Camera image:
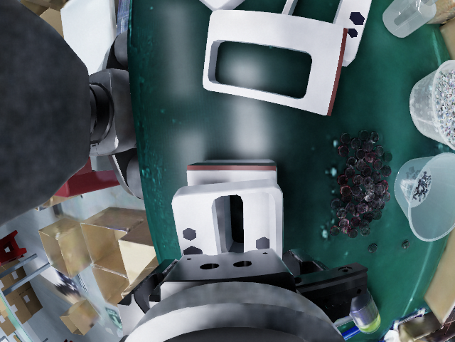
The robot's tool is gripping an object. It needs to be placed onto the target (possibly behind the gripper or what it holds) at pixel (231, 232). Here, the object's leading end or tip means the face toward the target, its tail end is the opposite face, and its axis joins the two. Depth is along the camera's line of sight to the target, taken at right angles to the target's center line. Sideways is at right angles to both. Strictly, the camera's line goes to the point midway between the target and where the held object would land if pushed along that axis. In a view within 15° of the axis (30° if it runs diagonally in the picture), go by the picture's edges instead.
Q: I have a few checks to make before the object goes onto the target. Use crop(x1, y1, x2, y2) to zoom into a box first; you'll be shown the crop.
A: crop(120, 112, 350, 342)
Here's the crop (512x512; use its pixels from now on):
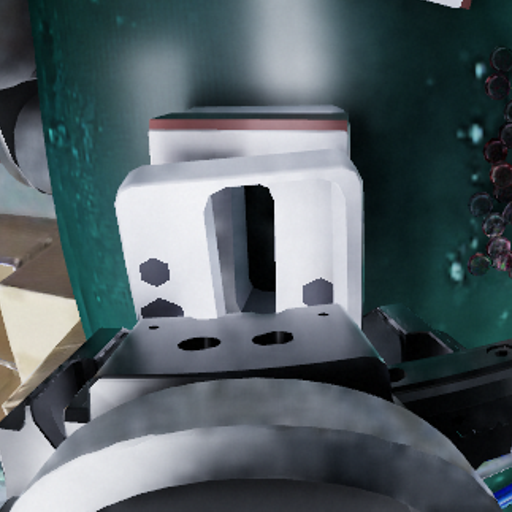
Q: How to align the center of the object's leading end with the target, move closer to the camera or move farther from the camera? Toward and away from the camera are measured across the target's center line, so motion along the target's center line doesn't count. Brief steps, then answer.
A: Leading end at (251, 305), target at (248, 268)
Gap along the axis ≈ 12.5 mm
Pushed straight on, it lands at (258, 287)
Its miss has a component of 13.1 px farther from the camera
Scale that way ≈ 2.46 px/mm
Offset = 13.1 / 2.46 = 5.3 mm
Answer: closer
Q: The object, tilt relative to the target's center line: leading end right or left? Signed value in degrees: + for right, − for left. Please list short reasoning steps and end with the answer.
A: Leading end at (251, 305)
10 mm back along its center line: (251, 323)
If it were straight, that would be at (244, 322)
The difference has a component of 7.7 px right
At about 3.24 px/mm, that's 7.7 / 3.24 = 2.4 mm
Its tail end leans asin(2.4 / 10) = 14° that way, so its leading end points left
Answer: -14
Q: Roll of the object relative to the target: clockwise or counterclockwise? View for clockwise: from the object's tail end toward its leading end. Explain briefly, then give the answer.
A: Across its leading end, its midline runs from (151, 311) to (352, 294)
Matched to the target, that would run from (150, 307) to (351, 298)
So it's rolled about 3° counterclockwise
Answer: counterclockwise
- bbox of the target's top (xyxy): [145, 123, 349, 386]
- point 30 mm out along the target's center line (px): (225, 314)
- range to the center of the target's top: 16.9 cm
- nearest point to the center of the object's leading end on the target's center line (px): (239, 285)
